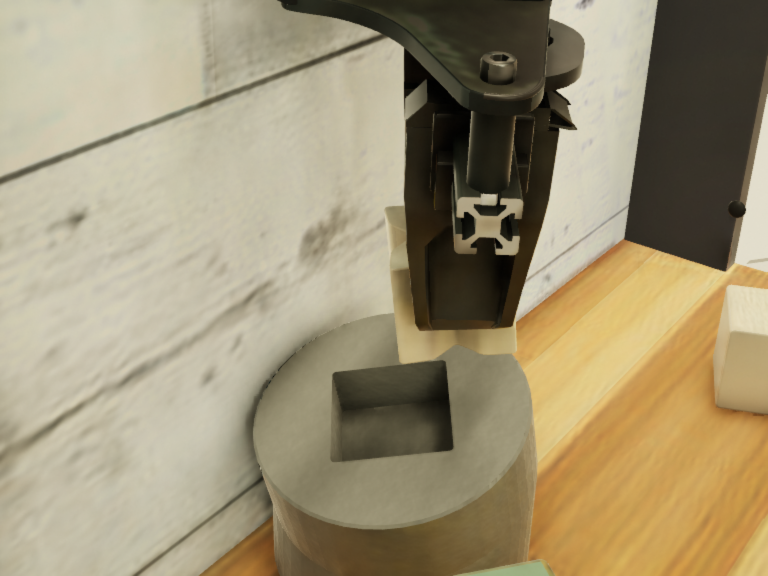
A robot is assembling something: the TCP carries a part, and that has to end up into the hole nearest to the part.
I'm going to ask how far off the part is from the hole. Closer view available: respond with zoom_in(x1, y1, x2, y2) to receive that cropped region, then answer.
zoom_in(240, 156, 660, 576)
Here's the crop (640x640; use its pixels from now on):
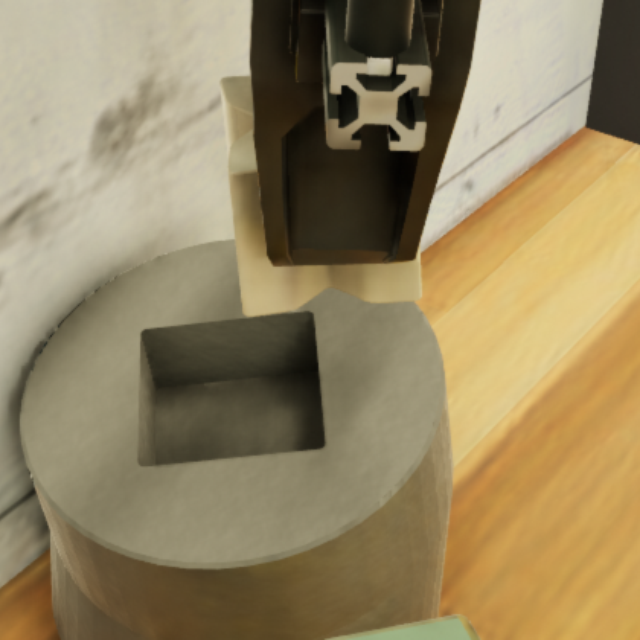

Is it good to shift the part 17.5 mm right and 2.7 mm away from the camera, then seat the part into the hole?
Not yet. That move goes the wrong way. Swing the part's rear end 4.1° left and 7.3° toward the camera, pivoting on its leading end. Twist it 2.6° clockwise, as seen from its rear end. Move the part 17.5 mm left and 2.7 mm away from the camera. Then guide it straight in.

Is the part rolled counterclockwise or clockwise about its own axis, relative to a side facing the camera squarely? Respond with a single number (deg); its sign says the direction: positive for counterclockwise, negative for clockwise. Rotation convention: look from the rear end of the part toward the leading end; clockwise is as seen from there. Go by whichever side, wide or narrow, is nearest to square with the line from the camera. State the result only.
2.6
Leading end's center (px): [324, 257]
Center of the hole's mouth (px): [229, 386]
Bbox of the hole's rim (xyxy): [136, 310, 325, 467]
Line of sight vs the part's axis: 52.7°
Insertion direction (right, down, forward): [0.15, 0.72, 0.67]
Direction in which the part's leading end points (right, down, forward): [0.09, 0.81, 0.58]
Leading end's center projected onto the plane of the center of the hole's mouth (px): [343, 378]
